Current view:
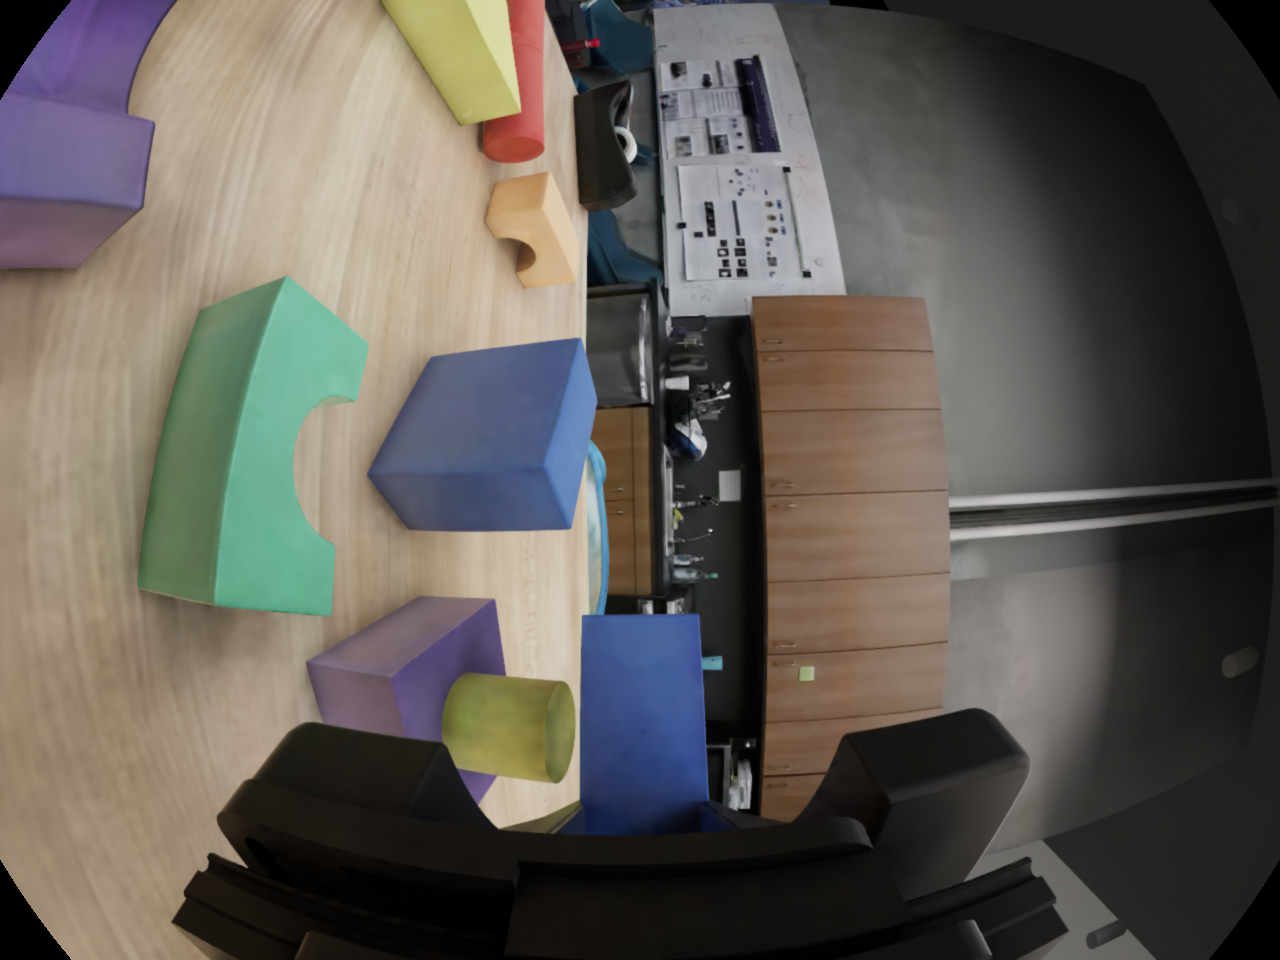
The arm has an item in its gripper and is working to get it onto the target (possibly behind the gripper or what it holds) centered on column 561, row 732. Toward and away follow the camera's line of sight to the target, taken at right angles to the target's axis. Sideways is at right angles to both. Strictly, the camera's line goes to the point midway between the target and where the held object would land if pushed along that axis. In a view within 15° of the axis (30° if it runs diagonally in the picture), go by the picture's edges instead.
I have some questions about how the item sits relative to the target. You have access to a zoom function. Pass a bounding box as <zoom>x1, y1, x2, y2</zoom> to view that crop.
<zoom>390, 470, 790, 870</zoom>
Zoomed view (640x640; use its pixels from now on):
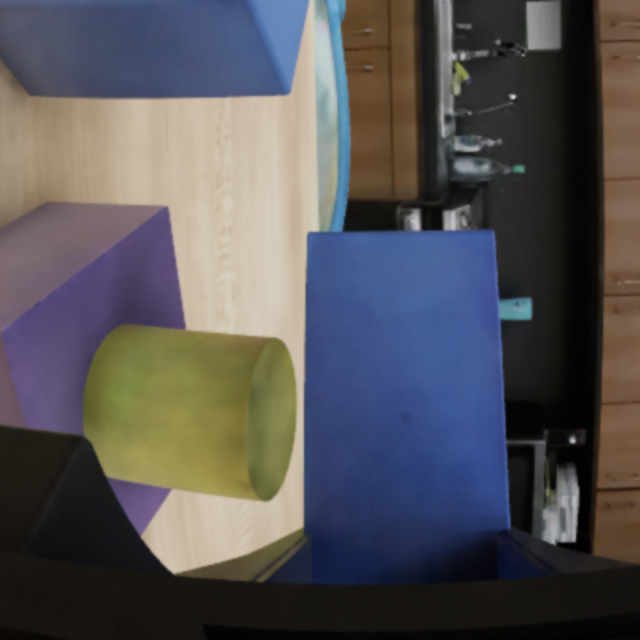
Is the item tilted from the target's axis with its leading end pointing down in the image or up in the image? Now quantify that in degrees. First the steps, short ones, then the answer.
Leading end at (321, 432)
30 mm back along its center line: (455, 430)
If it were straight, that would be at (455, 438)
The difference has a component of 7.9 px up in the image
At about 4.36 px/mm, that's 7.9 / 4.36 = 1.8 mm
Its back end leans asin(1.8 / 30) = 3° that way, so its leading end points down in the image
Final answer: Down, 3 degrees
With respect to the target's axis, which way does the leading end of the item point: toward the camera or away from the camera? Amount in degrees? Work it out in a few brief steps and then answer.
If it were straight, the item would be seen about 76° from end-on
It's seen about 85° from end-on
Its back end leans 85 - 76 = 9° away from the camera, so its leading end points toward the camera
Final answer: Toward, 9 degrees
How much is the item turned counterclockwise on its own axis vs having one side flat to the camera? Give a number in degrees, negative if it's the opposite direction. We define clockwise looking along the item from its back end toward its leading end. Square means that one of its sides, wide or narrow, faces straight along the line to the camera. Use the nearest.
-2
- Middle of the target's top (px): (274, 419)
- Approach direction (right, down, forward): [-0.99, 0.04, 0.16]
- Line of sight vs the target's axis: 73 degrees
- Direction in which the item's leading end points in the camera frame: [-1.00, 0.01, -0.01]
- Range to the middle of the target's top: 19.1 cm
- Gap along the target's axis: 10.2 mm
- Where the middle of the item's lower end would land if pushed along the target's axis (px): (277, 428)
